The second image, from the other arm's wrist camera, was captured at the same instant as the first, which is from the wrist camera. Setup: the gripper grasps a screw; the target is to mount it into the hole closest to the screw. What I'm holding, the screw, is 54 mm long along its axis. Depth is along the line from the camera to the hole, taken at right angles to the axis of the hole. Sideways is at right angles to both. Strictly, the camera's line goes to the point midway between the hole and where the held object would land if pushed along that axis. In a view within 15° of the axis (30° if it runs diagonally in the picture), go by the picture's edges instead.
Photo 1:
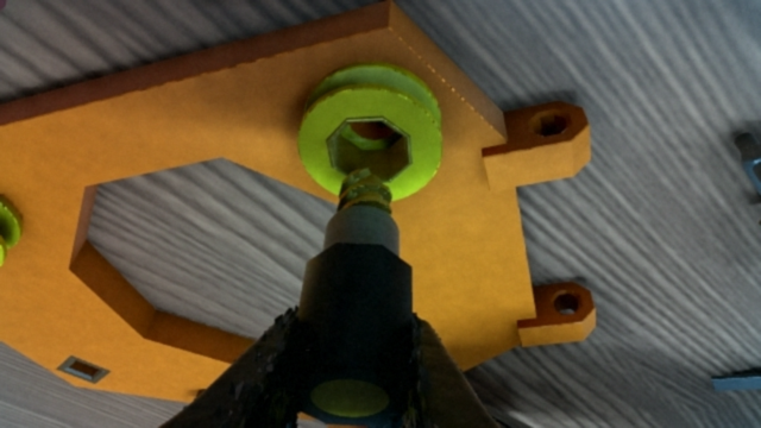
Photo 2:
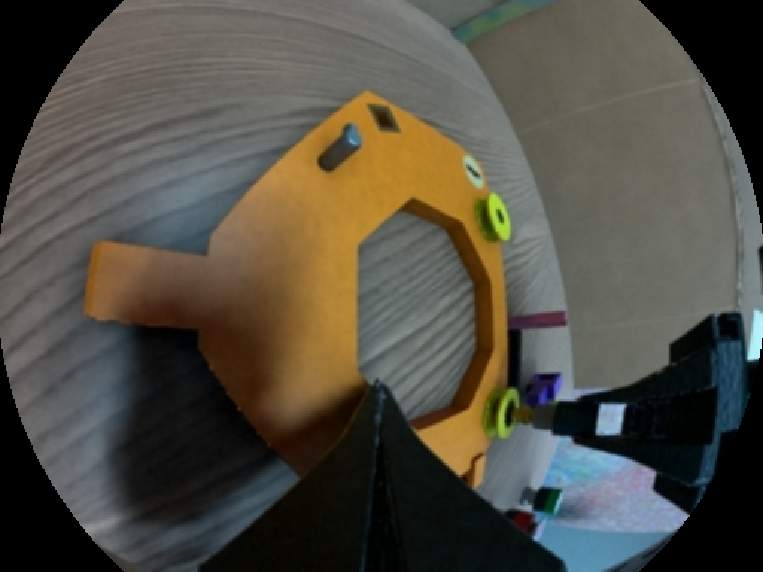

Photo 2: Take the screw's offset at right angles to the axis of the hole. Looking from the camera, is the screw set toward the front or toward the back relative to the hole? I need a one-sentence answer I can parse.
It is set toward the front.
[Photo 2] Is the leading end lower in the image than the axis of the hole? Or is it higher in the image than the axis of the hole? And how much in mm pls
Higher, 0.2 mm
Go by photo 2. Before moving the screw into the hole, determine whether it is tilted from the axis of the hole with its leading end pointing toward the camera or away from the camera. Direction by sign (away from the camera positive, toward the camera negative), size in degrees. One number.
-0.9
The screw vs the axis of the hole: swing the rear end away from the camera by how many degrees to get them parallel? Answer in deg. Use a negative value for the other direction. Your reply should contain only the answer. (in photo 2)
-0.9
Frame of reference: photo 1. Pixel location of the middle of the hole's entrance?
(369, 152)
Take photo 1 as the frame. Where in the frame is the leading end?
(366, 185)
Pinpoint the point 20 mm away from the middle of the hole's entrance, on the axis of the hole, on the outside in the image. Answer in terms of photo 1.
(363, 213)
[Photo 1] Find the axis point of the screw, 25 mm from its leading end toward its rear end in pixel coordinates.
(360, 266)
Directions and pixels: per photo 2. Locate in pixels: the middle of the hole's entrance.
(510, 413)
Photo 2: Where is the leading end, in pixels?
(513, 413)
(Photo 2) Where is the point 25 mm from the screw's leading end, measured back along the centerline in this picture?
(551, 417)
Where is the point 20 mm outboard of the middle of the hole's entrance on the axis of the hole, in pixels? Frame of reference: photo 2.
(539, 416)
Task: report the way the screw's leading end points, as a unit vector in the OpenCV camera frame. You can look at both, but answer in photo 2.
[-0.66, 0.11, 0.74]
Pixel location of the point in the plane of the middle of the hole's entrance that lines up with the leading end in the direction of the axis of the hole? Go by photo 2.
(507, 412)
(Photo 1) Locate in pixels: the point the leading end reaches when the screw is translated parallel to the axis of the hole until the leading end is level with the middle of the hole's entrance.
(367, 172)
